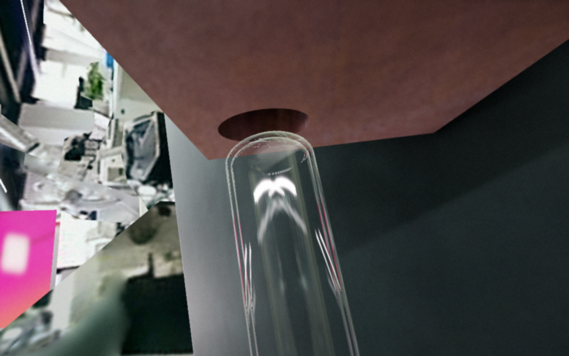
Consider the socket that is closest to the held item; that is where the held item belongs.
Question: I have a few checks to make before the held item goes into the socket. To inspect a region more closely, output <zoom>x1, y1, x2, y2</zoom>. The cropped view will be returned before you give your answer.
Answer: <zoom>60, 40, 370, 350</zoom>
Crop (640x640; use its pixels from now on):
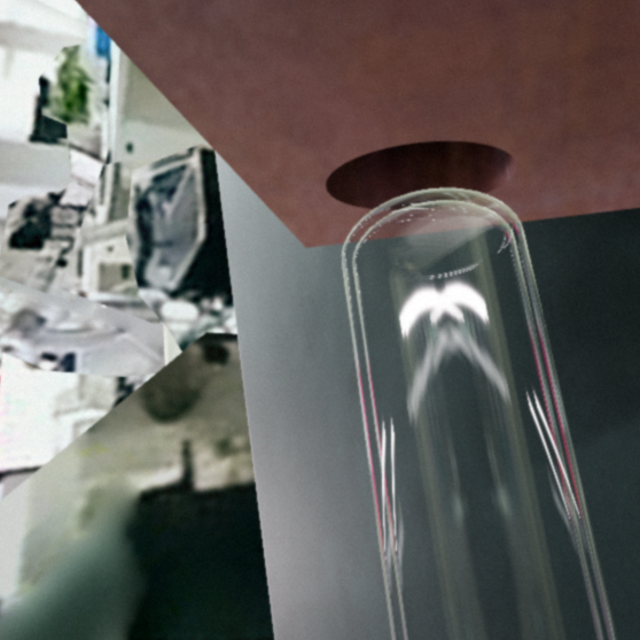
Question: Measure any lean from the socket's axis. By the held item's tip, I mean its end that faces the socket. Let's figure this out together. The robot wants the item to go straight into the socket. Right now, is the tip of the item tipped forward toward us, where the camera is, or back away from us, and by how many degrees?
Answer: Back away from us, 4.3 degrees.
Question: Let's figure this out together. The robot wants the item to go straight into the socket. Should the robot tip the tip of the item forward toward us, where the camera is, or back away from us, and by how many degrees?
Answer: Forward toward us, 4.3 degrees.
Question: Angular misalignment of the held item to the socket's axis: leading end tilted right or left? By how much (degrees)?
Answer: left, 3.1°
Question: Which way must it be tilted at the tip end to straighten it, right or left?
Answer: right
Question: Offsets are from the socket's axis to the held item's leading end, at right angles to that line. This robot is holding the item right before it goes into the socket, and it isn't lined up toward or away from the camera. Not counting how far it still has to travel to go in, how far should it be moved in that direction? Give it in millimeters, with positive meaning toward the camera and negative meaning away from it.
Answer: +2.3 mm
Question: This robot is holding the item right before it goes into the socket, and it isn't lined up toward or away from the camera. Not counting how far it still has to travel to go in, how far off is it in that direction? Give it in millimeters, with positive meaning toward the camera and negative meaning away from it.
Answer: -2.3 mm
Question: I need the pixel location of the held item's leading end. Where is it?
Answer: x=424, y=200
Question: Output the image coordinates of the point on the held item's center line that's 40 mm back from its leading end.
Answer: x=494, y=582
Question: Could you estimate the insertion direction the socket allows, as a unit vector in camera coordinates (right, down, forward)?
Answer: [-0.13, -0.97, 0.21]
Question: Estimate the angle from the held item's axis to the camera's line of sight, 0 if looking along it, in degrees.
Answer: 65.2°
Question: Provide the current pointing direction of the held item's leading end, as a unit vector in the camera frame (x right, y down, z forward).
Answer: [-0.18, -0.94, 0.28]
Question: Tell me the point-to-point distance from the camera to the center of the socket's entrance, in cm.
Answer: 6.5 cm
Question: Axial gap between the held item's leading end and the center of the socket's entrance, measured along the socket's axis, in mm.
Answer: 1.6 mm
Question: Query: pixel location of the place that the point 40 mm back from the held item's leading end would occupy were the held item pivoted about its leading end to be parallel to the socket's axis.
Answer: x=470, y=579
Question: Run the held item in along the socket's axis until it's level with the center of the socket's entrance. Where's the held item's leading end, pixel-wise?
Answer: x=423, y=187
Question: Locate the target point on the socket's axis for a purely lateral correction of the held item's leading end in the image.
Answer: x=423, y=193
